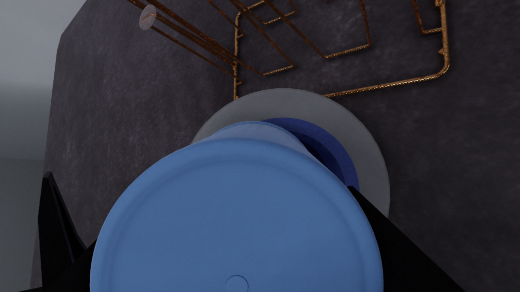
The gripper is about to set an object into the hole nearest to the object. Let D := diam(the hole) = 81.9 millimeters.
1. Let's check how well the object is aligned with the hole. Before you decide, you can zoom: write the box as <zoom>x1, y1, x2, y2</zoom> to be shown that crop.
<zoom>140, 2, 430, 292</zoom>
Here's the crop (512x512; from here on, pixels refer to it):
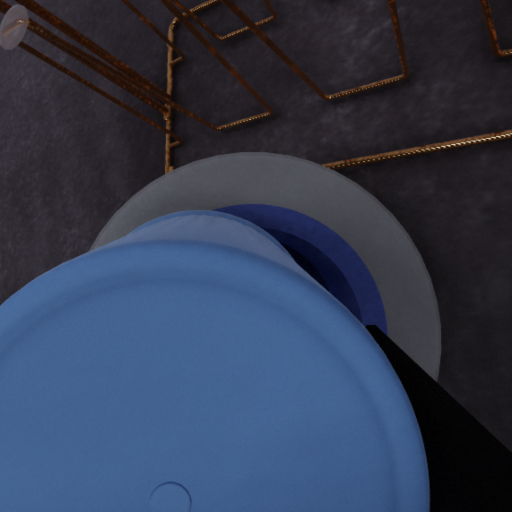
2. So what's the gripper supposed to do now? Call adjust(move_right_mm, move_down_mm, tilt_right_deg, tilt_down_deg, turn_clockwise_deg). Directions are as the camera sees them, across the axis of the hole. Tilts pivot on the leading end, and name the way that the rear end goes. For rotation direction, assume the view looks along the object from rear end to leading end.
adjust(19.7, 5.7, -1, -3, 0)
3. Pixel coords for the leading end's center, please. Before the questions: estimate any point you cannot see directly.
(199, 324)
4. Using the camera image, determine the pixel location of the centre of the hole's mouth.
(253, 336)
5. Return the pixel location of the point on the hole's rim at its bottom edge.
(253, 448)
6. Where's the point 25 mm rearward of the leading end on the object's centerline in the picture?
(196, 339)
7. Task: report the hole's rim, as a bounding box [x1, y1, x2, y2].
[143, 227, 362, 447]
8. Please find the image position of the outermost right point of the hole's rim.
(363, 336)
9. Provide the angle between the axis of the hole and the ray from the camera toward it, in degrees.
10
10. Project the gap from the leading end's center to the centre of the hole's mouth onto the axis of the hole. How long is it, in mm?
Can't tell exactly from nearly end-on: about 7 to 24 mm. A side view would settle it.
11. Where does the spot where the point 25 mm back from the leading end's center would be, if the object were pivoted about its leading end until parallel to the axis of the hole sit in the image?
(195, 334)
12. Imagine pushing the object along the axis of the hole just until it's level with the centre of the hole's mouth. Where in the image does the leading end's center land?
(200, 321)
